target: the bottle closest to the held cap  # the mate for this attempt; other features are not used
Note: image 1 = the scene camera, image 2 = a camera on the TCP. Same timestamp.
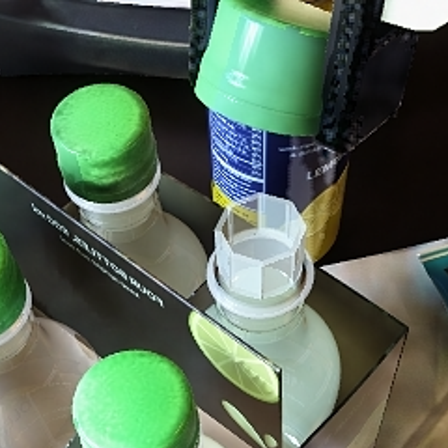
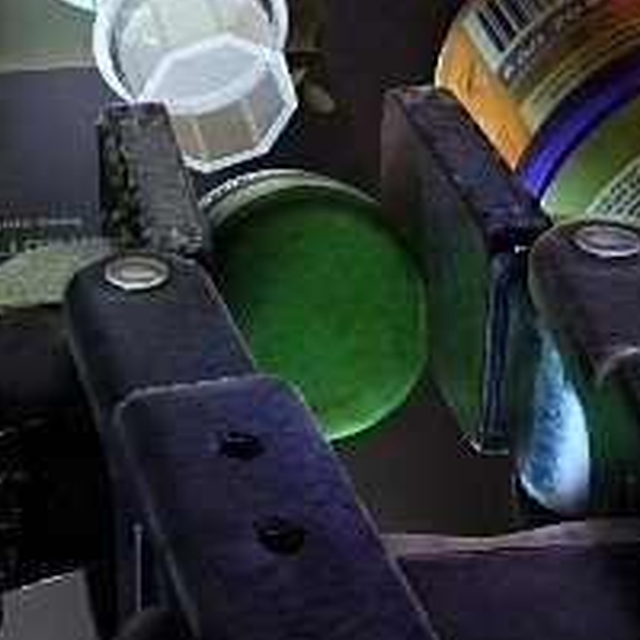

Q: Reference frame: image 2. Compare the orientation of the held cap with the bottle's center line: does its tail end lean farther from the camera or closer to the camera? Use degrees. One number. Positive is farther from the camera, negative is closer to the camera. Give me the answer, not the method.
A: -32
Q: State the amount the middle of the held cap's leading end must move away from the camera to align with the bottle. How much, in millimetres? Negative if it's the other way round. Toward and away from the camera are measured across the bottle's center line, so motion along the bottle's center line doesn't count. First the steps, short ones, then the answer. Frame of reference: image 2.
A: Image 2: leading end at (279, 290), bottle at (216, 104)
Image 1: leading end at (261, 107), bottle at (260, 228)
Let g be the gap along the axis, d the offset away from image 2's camera, and s the offset to the right in image 2
s ≈ -0.3 mm
In image 2 it looks 20.9 mm out along the axis: 0.58 g + 0.81 d = 20.9
In image 1 it looks 22.3 mm out along the axis: 0.6 g - 0.75 d - 0.26 s = 22.3
Solving: g = 36.6 mm, d = -0.4 mm
=> 0.4
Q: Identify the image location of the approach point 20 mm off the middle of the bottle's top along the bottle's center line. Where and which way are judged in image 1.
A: (261, 168)
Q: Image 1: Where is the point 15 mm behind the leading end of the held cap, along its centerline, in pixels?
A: (286, 25)
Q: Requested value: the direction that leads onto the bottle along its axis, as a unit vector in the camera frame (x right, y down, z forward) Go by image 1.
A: [0.10, 0.46, 0.89]
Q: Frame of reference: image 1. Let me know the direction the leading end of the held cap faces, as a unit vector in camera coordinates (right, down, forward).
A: [-0.23, 0.78, 0.58]
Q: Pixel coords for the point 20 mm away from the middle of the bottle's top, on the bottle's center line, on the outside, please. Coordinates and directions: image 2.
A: (250, 200)
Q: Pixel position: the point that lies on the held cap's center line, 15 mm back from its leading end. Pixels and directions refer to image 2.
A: (306, 311)
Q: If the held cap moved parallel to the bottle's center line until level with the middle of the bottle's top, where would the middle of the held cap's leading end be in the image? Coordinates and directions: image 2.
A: (213, 102)
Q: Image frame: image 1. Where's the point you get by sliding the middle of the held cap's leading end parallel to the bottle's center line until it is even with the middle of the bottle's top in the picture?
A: (260, 226)
